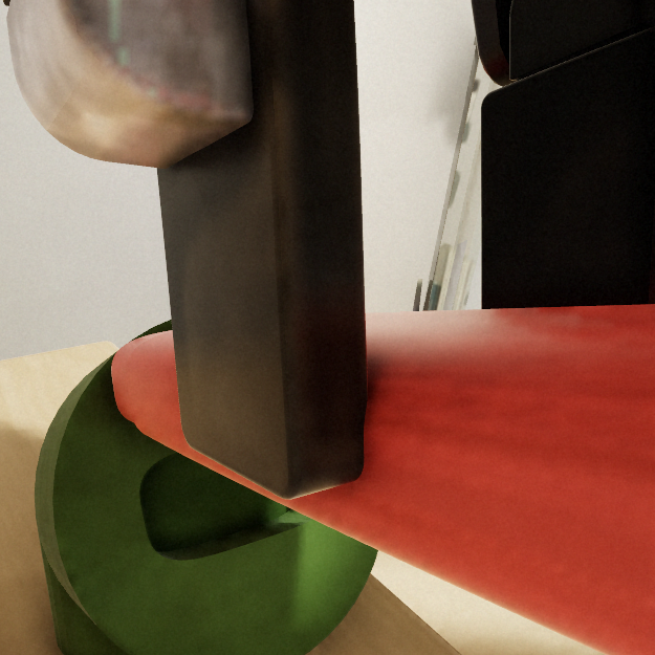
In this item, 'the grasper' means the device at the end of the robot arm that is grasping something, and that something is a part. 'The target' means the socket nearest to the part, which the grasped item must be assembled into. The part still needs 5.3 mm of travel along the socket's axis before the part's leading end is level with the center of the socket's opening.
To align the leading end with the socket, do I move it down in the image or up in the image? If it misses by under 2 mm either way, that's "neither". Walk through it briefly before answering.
Leading end at [211, 370], socket at [245, 488]
Gap along the axis ≈ 5.3 mm
Pushed straight in, it lands at [201, 374]
Its miss has a component of 119.9 px up in the image
Scale that way ≈ 4.74 px/mm
Offset = 119.9 / 4.74 = 25.3 mm
So: down

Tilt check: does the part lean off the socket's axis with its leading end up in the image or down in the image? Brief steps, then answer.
Leading end at [211, 370]
50 mm back along its center line: [370, 396]
If it were straight, that would be at [369, 306]
The difference has a component of 88.8 px down in the image
At about 8.01 px/mm, that's 88.8 / 8.01 = 11.1 mm
Its tail end leans asin(11.1 / 50) = 13° that way, so its leading end points up in the image
So: up

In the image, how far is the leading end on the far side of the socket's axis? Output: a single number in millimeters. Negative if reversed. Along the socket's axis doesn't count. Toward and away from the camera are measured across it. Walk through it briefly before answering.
Leading end at [211, 370], socket at [245, 488]
Gap along the axis ≈ 5.3 mm
Pushed straight in, it lands at [201, 374]
Its miss has a component of 25.8 px closer to the camera
Scale that way ≈ 4.31 px/mm
Offset = 25.8 / 4.31 = 6.0 mm
So: -6.0
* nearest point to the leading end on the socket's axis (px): [256, 489]
